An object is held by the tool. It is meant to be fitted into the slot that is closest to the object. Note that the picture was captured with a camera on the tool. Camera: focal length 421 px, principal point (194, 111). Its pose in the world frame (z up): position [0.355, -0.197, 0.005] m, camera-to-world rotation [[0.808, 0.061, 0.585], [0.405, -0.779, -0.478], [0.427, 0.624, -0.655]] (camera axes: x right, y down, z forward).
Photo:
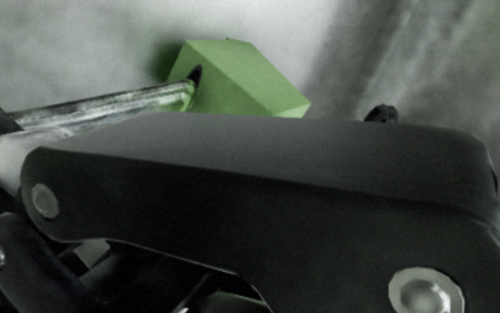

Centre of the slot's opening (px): (187, 91)
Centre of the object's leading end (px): (192, 100)
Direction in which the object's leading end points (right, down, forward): [0.63, -0.12, 0.77]
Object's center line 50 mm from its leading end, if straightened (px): (96, 117)
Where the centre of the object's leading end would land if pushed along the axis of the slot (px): (195, 99)
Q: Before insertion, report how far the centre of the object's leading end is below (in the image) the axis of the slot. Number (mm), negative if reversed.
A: 4
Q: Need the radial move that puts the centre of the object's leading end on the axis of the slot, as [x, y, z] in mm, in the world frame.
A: [-1.8, 0.0, -5.4]
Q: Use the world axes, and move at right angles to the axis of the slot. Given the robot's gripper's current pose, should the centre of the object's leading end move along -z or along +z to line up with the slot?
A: -z
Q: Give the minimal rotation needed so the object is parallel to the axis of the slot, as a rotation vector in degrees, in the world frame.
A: [0, 0, 1]
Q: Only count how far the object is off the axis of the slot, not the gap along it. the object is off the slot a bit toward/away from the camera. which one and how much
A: toward, 4 mm
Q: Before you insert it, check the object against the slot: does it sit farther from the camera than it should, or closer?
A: Closer
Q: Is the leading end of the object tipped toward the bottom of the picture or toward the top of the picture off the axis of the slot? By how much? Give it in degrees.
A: Down, 1°
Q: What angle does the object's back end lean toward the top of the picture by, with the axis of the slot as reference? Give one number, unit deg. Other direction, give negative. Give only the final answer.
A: 1
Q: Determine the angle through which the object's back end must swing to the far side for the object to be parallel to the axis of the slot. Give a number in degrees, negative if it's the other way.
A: 1
